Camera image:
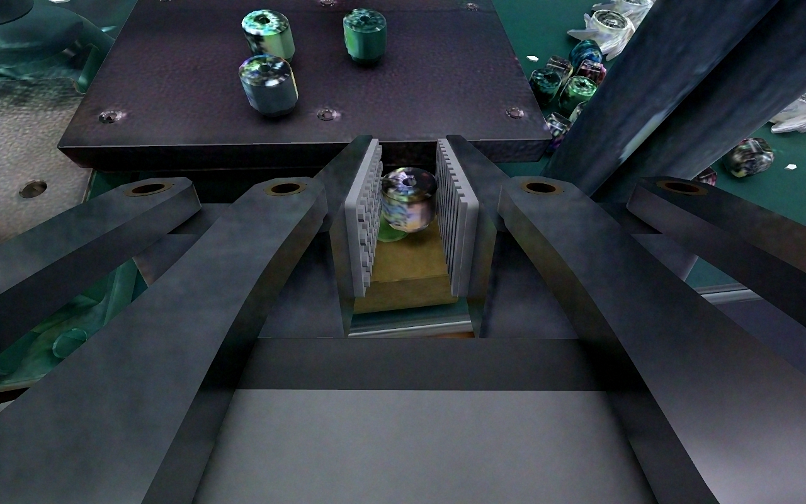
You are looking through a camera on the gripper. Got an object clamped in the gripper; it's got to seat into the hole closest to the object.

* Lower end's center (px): x=409, y=221

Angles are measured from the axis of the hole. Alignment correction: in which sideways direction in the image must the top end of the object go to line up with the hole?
Right
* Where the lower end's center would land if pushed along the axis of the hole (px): x=408, y=227

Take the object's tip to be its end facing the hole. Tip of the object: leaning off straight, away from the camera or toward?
Toward

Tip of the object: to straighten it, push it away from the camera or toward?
Away
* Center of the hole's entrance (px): x=386, y=215
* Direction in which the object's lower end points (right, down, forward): [0.01, 0.69, 0.73]

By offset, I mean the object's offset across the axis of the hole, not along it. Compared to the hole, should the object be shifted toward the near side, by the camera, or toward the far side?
Toward the far side, 4.3 mm.

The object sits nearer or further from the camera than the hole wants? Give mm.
Nearer, 4.3 mm.
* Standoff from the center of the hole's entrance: 4.0 mm
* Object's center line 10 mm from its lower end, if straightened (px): x=411, y=204
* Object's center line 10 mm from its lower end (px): x=409, y=198
